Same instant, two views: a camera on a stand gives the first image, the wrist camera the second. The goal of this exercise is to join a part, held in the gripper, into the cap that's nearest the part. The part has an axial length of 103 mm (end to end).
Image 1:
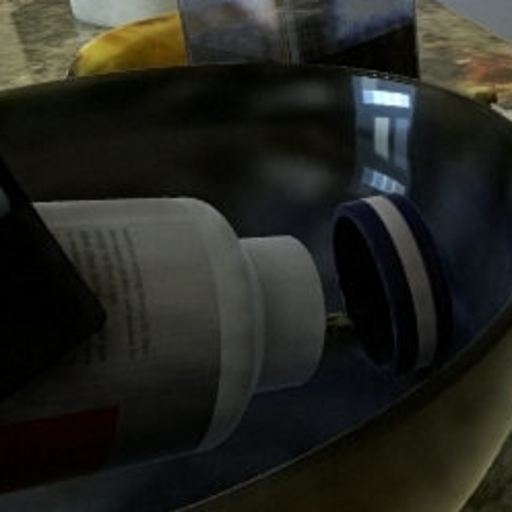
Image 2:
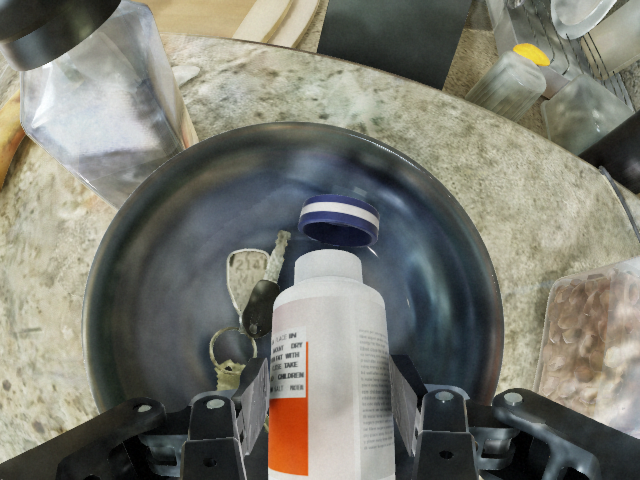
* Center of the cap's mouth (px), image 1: (362, 292)
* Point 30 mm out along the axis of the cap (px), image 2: (326, 295)
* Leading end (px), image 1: (288, 309)
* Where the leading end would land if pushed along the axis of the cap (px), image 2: (333, 234)
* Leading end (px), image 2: (328, 266)
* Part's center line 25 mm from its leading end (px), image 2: (329, 315)
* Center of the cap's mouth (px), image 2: (337, 235)
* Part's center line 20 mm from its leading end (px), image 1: (196, 321)
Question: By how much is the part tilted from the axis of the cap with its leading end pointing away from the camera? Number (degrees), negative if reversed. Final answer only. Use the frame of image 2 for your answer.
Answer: +15.6
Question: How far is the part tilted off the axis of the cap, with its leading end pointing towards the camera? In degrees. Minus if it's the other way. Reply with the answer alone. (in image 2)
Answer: -15.6
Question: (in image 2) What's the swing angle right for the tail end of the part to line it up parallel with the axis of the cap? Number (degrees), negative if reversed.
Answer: -10.1
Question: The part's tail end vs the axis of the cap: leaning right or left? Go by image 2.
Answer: Right
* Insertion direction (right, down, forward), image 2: [0.17, -0.94, 0.28]
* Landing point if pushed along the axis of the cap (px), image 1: (359, 288)
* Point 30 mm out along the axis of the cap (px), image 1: (224, 335)
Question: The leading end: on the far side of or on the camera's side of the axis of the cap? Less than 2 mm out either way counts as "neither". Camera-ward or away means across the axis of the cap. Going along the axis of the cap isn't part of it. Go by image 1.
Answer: neither
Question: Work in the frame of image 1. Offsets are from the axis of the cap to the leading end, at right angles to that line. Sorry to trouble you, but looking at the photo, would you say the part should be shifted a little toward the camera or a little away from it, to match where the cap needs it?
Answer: toward
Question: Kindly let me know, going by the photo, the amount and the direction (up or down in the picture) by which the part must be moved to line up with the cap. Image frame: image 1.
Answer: Down, 1.0 mm
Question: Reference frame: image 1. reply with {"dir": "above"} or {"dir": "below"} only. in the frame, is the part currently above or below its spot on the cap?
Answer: {"dir": "above"}
